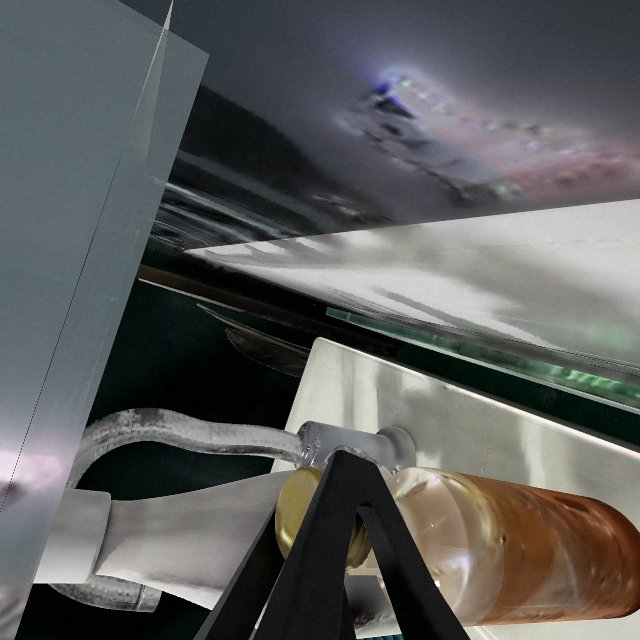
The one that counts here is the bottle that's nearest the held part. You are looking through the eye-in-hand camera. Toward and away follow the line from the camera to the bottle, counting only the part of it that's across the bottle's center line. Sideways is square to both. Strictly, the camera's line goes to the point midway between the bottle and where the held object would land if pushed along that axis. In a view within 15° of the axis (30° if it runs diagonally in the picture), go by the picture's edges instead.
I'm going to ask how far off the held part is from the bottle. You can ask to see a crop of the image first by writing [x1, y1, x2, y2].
[260, 440, 420, 600]
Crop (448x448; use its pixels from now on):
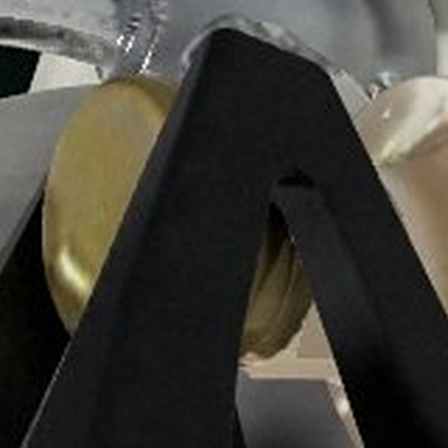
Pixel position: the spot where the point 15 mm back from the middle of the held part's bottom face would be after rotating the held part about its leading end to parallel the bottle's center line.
(119, 211)
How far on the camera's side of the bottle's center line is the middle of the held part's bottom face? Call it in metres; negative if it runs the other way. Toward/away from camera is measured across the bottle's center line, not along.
0.0050
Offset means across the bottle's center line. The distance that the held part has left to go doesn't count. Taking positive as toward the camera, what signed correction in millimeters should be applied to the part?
-5.0 mm
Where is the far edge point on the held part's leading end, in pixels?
(169, 218)
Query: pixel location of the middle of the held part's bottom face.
(242, 222)
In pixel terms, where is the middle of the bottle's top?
(256, 266)
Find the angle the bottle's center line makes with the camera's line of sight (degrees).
55°
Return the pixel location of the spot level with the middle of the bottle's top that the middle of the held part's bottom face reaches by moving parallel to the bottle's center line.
(284, 225)
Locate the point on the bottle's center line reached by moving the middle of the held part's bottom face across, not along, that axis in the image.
(214, 263)
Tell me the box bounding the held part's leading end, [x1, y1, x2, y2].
[169, 91, 327, 366]
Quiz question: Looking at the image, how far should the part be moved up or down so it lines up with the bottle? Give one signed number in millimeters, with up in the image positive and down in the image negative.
-4.1 mm
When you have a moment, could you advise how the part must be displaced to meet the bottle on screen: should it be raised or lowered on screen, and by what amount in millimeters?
Lowered, 4.1 mm
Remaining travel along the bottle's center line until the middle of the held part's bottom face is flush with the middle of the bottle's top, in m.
0.0055 m
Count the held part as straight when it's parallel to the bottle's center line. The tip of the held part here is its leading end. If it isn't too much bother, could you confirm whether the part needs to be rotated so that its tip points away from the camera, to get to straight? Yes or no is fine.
No
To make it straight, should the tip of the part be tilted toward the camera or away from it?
The tip should be tilted 4° toward the camera.
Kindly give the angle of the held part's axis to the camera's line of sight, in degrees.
51°
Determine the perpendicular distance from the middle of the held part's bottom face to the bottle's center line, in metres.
0.0065 m
